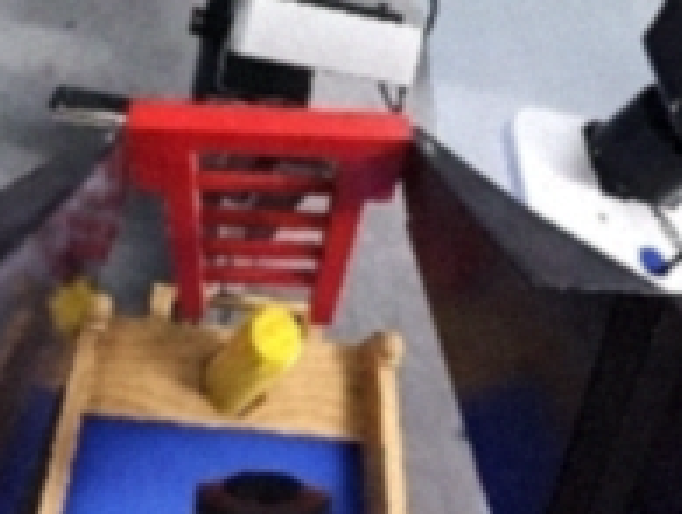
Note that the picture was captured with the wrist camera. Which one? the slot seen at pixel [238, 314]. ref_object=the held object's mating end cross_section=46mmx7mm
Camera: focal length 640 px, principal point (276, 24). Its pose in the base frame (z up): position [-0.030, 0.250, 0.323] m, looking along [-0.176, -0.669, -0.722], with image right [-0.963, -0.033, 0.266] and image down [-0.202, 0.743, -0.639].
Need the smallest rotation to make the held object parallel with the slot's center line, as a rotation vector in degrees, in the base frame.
[-4, -13, 0]
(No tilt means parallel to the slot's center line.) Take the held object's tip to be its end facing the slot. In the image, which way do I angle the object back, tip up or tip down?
Tip up
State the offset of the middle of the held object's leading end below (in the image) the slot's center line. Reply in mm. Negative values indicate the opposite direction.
8.3
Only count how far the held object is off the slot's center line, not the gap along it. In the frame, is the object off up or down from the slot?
down
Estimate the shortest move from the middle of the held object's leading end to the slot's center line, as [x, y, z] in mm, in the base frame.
[0.6, -8.2, 0.0]
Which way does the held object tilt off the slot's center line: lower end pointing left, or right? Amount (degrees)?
right, 12.6°
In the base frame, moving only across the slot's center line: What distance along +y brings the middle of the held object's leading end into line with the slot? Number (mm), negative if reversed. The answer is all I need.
-8.2
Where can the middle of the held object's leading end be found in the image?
(256, 316)
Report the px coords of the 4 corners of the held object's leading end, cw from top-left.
(187, 305), (325, 312), (326, 327), (186, 321)
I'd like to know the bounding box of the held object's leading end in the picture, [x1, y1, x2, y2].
[186, 305, 326, 327]
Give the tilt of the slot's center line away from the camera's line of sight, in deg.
20.8°
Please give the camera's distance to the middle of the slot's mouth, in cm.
24.8 cm
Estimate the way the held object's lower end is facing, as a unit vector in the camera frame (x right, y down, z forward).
[-0.05, 0.72, 0.70]
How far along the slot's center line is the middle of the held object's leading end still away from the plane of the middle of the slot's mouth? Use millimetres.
Can't tell exactly from this far: roughly 12 to 38 mm. A closer look would settle it.
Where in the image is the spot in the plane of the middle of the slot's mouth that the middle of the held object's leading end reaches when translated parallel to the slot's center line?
(238, 340)
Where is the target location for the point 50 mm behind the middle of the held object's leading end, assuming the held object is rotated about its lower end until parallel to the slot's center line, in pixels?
(303, 256)
